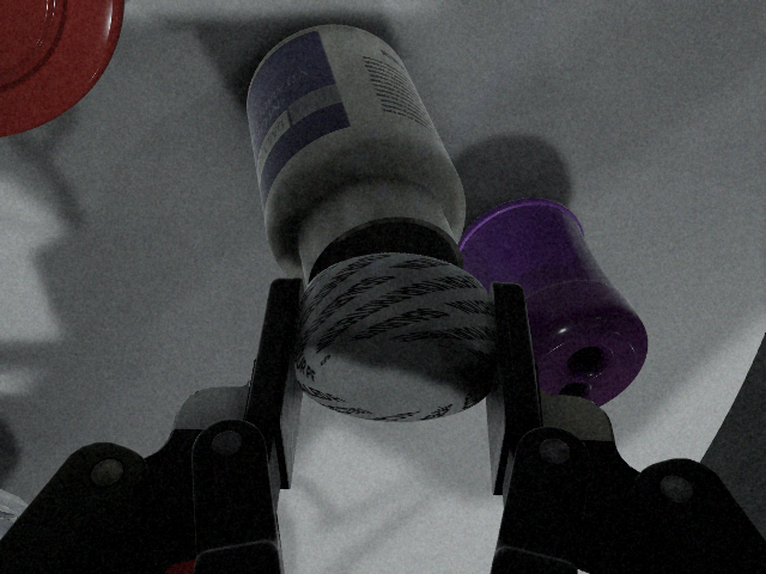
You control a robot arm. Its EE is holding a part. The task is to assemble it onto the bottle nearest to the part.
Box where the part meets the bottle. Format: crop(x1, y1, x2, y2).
crop(280, 120, 610, 450)
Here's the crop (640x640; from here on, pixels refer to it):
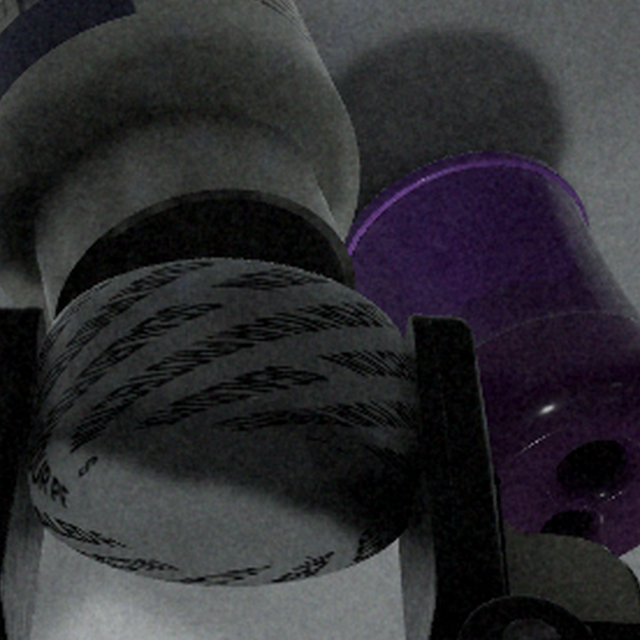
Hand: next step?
Swing the part's tail end 16° right and 12° to the near side, pivoting on its leading end. Then guide it straight on.
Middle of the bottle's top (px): [207, 315]
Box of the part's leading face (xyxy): [39, 254, 412, 459]
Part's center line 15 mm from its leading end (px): [221, 492]
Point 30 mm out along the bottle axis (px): [270, 515]
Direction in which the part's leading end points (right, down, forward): [0.04, -0.82, 0.57]
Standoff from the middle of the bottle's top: 8.3 mm
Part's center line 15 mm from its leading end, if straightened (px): [257, 466]
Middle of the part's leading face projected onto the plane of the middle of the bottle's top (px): [209, 316]
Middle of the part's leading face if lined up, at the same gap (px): [222, 365]
